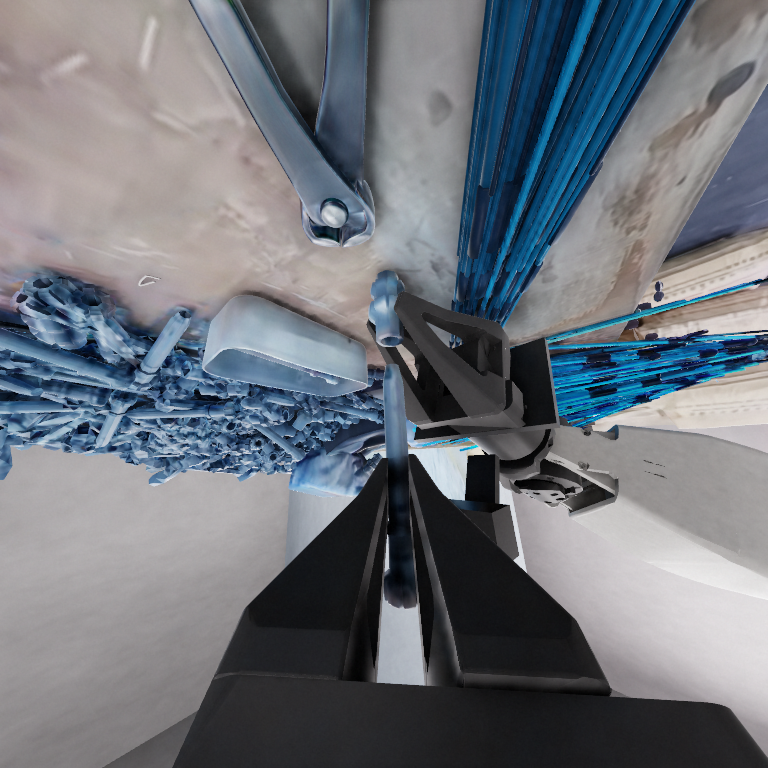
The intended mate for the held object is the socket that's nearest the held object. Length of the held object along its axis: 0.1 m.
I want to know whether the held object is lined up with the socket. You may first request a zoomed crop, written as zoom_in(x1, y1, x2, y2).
zoom_in(320, 290, 440, 410)
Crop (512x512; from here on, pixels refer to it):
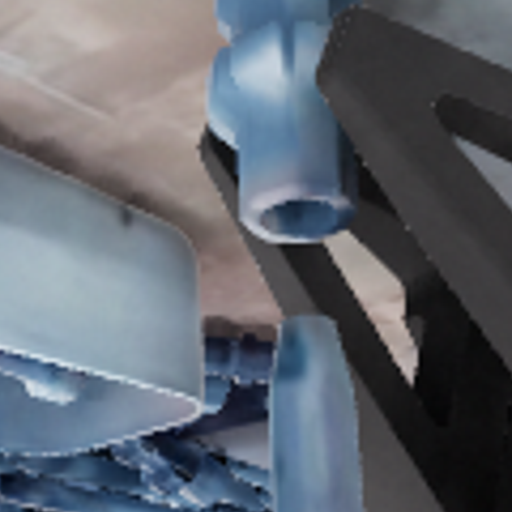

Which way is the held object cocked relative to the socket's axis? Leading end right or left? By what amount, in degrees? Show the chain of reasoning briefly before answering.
Leading end at (306, 324)
20 mm back along its center line: (316, 484)
If it were straight, that would be at (316, 484)
The difference has a component of 0.2 px left
At about 8.58 px/mm, that's 0.2 / 8.58 = 0.0 mm
Its tail end leans asin(0.0 / 20) = 0° that way
Final answer: 0 degrees

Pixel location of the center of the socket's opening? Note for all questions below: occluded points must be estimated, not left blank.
(299, 218)

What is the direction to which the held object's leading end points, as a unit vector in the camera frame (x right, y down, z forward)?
[-0.05, -0.96, 0.29]

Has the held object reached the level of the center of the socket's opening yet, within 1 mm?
no

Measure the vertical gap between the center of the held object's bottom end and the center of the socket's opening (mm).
15.7

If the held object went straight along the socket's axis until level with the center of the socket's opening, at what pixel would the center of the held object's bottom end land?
(299, 209)
